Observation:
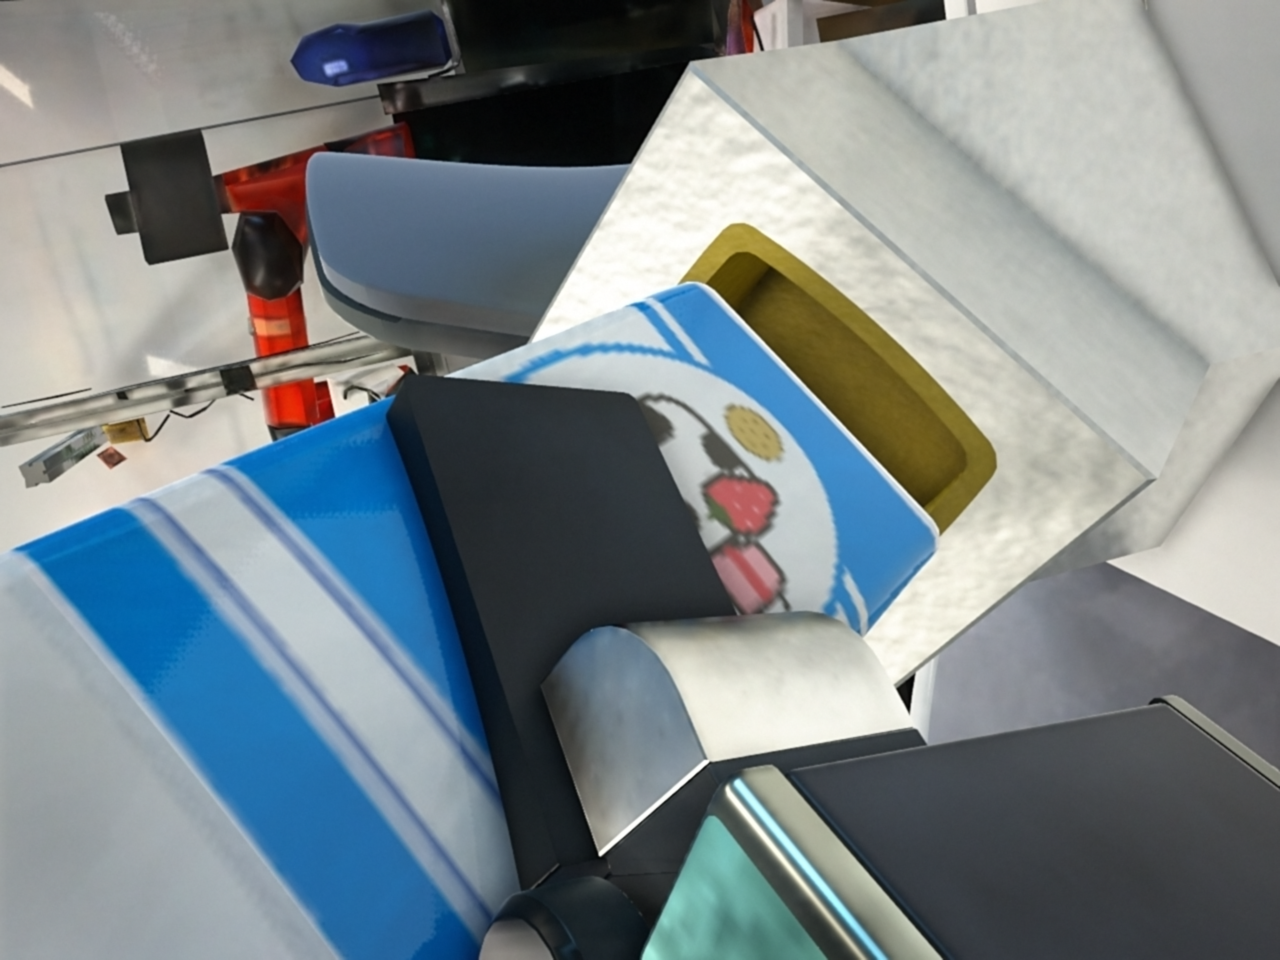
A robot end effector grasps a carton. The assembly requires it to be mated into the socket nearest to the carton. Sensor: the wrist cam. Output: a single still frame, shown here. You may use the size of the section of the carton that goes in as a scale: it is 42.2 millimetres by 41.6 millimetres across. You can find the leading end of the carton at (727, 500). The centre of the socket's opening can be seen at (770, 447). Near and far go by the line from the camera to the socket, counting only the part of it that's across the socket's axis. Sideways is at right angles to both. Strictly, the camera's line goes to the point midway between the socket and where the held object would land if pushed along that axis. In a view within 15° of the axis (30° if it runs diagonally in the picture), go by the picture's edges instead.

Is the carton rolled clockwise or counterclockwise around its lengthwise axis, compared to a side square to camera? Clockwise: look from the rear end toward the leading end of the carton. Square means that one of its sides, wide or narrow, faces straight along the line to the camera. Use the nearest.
Counterclockwise
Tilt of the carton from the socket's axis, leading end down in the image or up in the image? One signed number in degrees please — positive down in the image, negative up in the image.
1
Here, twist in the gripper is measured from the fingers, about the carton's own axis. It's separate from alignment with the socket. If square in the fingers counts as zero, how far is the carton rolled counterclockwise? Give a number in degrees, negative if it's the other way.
-2
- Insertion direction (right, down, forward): [0.54, -0.37, 0.76]
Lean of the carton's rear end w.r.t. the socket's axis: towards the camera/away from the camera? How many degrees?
0 deg
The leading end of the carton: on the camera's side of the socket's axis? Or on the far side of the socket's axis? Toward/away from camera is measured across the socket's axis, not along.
Camera's side
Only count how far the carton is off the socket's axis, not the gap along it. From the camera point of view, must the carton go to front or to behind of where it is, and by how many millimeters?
To behind, 5.3 mm
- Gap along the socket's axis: 22.0 mm
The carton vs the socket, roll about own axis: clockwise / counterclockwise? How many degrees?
2 deg clockwise
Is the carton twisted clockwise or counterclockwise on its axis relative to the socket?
Clockwise
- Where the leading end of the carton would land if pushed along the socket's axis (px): (805, 437)
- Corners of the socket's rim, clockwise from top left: (740, 227), (992, 458), (797, 640), (594, 439)
